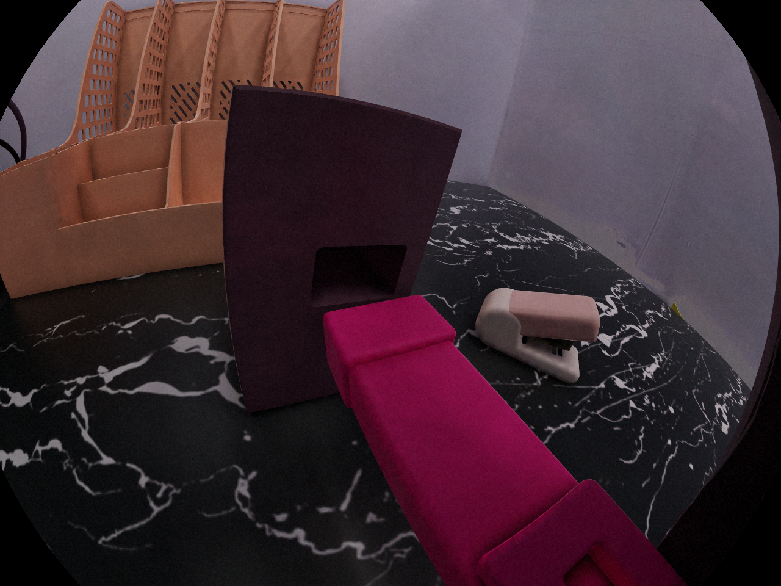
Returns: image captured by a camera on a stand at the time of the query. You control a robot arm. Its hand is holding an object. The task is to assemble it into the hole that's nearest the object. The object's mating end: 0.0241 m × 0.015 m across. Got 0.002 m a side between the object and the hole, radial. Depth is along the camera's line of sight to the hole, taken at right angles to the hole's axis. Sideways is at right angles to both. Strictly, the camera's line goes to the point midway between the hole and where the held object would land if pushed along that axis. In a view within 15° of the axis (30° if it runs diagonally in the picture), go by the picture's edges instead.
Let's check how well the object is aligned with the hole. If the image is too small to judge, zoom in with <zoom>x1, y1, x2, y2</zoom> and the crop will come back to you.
<zoom>140, 130, 590, 580</zoom>
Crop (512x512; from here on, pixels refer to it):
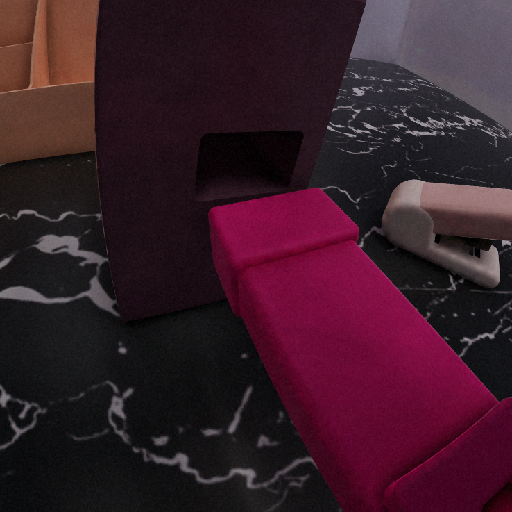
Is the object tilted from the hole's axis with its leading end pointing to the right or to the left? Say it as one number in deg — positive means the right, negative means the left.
1
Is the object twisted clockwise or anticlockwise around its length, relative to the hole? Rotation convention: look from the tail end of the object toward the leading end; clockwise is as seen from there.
anticlockwise
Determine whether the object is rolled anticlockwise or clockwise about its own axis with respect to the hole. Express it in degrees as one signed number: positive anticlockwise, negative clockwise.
9
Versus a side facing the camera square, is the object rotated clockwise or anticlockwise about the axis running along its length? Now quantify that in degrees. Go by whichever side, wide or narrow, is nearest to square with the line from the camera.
clockwise, 26°
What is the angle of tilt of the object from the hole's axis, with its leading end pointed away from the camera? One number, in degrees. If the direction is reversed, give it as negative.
9
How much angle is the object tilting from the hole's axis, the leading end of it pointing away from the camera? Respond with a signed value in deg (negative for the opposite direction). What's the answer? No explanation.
9
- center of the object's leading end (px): (265, 224)
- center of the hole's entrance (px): (250, 165)
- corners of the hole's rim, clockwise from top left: (200, 133), (305, 130), (287, 190), (193, 202)
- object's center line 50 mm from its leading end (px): (416, 447)
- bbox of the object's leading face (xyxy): [205, 183, 319, 263]
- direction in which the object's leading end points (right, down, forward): [-0.41, -0.49, 0.77]
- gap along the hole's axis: 19.1 mm
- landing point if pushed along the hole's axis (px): (230, 174)
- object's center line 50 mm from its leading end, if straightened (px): (425, 437)
